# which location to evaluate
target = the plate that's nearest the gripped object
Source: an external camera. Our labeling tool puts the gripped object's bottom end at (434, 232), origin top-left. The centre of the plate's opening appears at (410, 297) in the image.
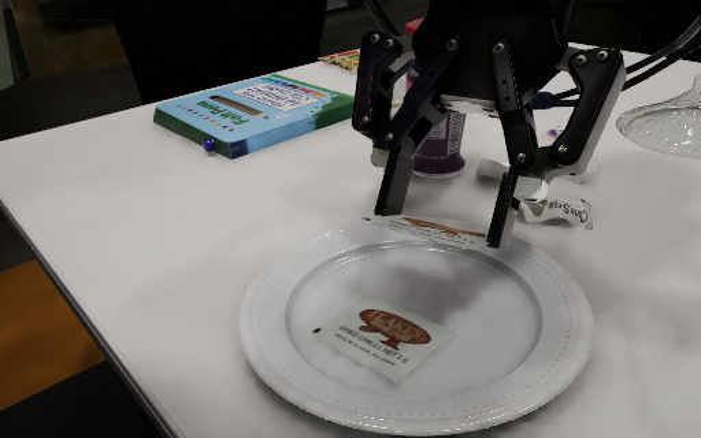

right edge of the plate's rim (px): (576, 300)
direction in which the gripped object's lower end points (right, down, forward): [-0.13, 0.97, 0.19]
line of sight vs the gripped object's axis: 79°
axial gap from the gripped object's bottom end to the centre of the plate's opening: 40 mm
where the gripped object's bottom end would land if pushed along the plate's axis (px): (433, 294)
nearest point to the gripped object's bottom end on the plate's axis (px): (410, 234)
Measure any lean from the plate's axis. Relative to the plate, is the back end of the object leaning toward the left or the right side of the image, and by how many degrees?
Toward the right side, 8 degrees
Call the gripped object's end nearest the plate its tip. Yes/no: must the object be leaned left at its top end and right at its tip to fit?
yes
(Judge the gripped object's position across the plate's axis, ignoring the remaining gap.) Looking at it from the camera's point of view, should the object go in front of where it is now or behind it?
front
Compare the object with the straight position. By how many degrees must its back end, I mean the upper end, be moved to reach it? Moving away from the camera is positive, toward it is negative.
-19°
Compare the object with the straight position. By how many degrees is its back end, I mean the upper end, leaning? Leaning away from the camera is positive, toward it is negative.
+19°
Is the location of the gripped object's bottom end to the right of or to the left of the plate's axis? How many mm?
right, 12 mm
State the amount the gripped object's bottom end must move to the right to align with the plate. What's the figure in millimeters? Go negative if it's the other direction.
-12
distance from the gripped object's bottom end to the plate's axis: 13 mm
